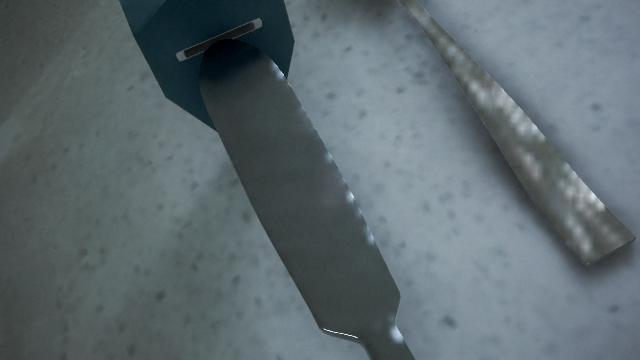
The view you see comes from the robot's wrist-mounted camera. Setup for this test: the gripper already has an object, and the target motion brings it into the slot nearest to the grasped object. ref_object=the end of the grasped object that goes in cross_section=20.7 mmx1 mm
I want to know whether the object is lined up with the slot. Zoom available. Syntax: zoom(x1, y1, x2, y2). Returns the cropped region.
zoom(90, 0, 340, 250)
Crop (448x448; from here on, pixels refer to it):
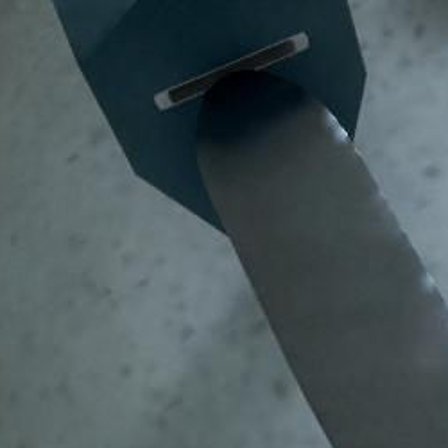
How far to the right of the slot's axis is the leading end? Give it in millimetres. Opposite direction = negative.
-0.2
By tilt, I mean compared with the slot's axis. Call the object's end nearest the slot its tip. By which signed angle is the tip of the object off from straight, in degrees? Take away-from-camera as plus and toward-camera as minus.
-4.2°
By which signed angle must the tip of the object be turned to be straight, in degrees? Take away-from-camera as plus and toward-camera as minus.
+4.2°
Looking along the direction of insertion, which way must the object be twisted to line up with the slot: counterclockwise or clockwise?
counterclockwise
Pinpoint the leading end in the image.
(232, 74)
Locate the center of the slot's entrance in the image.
(232, 71)
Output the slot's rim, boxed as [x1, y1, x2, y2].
[165, 37, 297, 104]
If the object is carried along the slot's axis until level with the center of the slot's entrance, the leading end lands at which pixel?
(230, 70)
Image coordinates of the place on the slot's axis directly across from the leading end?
(234, 74)
